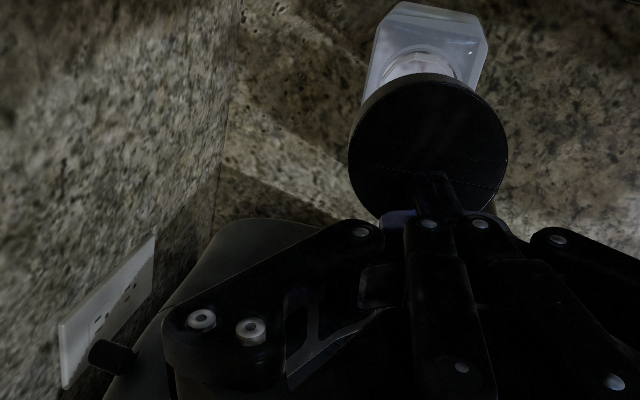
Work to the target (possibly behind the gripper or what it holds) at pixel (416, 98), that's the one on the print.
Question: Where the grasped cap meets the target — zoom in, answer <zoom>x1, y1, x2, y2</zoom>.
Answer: <zoom>240, 0, 590, 350</zoom>
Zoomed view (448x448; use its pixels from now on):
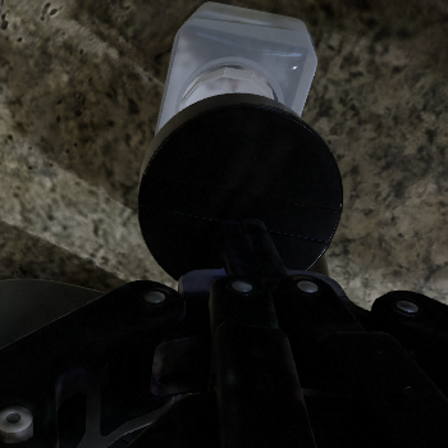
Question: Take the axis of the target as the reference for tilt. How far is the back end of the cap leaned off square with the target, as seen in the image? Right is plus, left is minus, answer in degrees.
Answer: 9°
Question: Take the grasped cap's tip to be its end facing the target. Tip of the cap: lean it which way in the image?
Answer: Right
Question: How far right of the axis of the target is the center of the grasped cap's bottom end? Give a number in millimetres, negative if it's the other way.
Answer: 8.1
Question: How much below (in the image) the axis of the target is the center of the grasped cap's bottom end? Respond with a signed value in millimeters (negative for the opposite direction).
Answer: -15.9
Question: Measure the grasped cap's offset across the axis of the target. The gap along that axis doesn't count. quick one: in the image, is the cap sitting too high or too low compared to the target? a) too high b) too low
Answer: a
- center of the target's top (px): (225, 125)
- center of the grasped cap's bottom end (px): (230, 186)
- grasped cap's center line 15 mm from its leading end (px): (236, 201)
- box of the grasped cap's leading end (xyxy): [139, 92, 324, 269]
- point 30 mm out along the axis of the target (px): (221, 143)
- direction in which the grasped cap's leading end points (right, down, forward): [0.08, -0.40, 0.91]
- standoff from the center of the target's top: 122.5 mm
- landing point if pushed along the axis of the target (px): (246, 93)
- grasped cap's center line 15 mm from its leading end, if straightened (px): (227, 205)
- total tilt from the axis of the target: 10°
